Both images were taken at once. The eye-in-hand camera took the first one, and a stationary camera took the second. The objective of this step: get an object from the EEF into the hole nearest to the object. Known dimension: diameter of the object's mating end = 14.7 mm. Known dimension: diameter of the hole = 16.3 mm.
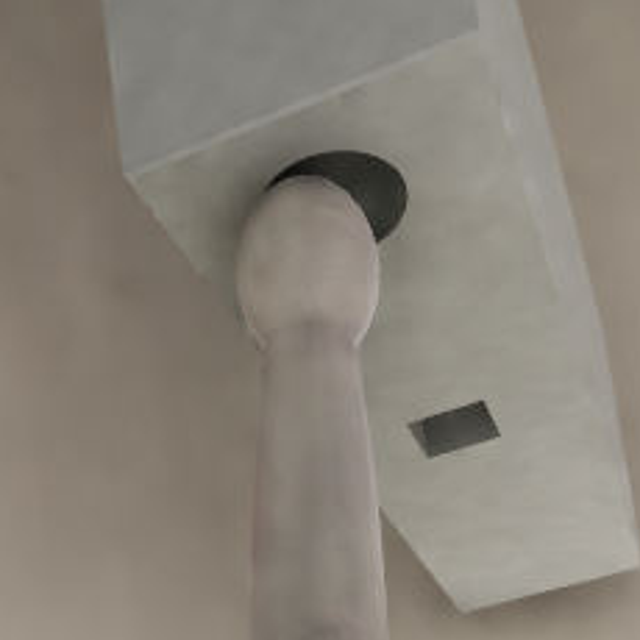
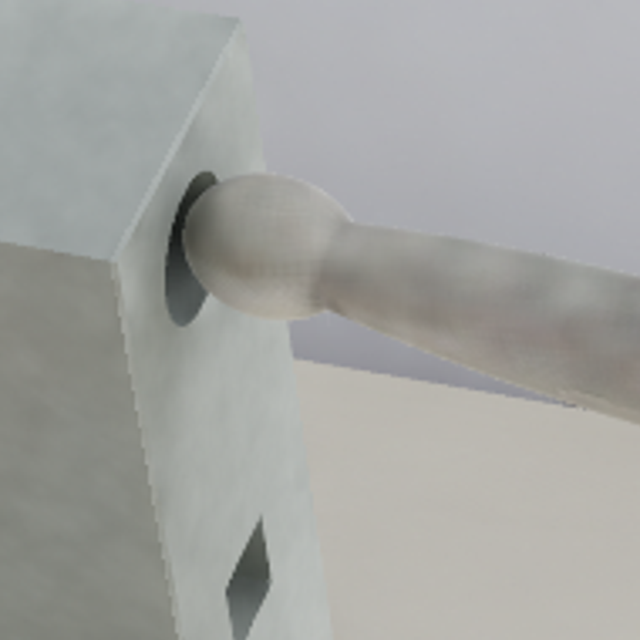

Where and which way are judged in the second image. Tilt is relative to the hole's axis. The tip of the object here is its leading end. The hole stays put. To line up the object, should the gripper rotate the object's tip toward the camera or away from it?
Rotate the tip 4° toward the camera.

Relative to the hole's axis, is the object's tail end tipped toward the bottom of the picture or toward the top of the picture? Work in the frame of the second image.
Down

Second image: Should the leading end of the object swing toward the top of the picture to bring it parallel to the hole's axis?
No

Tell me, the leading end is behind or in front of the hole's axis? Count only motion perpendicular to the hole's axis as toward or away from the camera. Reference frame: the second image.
In front

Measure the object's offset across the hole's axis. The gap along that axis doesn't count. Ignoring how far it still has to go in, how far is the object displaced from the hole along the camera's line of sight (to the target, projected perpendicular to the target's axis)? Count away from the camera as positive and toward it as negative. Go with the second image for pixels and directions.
-4.4 mm
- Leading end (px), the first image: (305, 187)
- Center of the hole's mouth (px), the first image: (332, 208)
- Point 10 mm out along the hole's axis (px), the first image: (344, 293)
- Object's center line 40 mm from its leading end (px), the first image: (315, 562)
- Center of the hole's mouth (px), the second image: (194, 248)
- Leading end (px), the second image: (189, 223)
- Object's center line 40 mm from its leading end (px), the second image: (548, 325)
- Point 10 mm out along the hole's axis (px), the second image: (285, 265)
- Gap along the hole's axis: 0.0005 m
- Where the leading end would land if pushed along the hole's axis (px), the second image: (184, 222)
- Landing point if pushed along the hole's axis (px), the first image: (305, 183)

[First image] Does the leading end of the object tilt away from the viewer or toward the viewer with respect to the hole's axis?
Toward

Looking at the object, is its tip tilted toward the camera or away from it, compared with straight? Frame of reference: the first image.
toward
